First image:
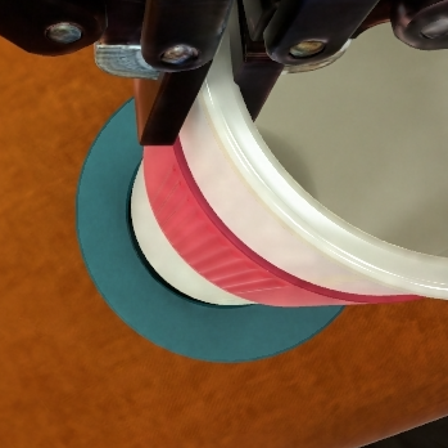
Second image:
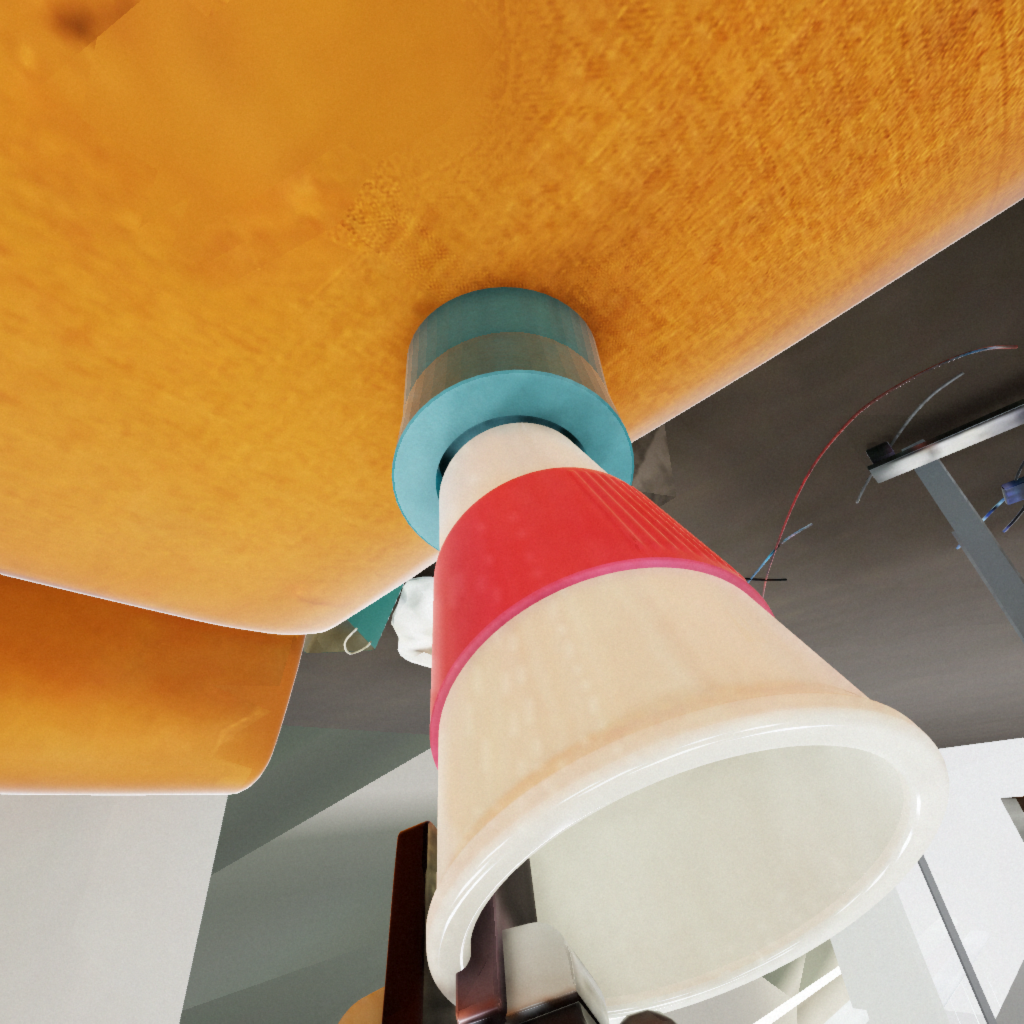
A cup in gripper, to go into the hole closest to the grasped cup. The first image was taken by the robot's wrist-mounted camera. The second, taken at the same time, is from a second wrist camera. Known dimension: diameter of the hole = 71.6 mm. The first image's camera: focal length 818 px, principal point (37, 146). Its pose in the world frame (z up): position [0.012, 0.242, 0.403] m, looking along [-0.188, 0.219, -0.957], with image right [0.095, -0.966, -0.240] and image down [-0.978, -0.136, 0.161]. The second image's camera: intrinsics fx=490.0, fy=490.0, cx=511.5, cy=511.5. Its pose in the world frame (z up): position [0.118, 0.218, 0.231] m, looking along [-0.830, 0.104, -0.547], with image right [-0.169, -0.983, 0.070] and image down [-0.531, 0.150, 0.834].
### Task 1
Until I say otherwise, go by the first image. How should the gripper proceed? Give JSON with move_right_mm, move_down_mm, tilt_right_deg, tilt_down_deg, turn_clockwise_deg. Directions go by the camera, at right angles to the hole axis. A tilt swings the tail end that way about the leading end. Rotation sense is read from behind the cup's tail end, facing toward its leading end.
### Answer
{"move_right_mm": -0.3, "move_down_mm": 0.0, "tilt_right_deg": -10, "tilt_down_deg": 8, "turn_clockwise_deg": 0}
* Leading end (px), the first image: (224, 210)
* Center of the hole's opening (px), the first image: (221, 211)
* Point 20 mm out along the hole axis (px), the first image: (225, 208)
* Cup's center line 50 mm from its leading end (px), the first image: (264, 178)
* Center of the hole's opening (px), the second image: (514, 485)
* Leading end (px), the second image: (516, 496)
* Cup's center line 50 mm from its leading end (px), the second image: (543, 556)
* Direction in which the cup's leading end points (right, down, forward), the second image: [-0.18, -0.46, 0.87]
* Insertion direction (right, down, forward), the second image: [-0.07, -0.63, 0.77]
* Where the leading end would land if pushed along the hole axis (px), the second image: (515, 485)
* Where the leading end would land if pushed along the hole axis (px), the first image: (222, 211)
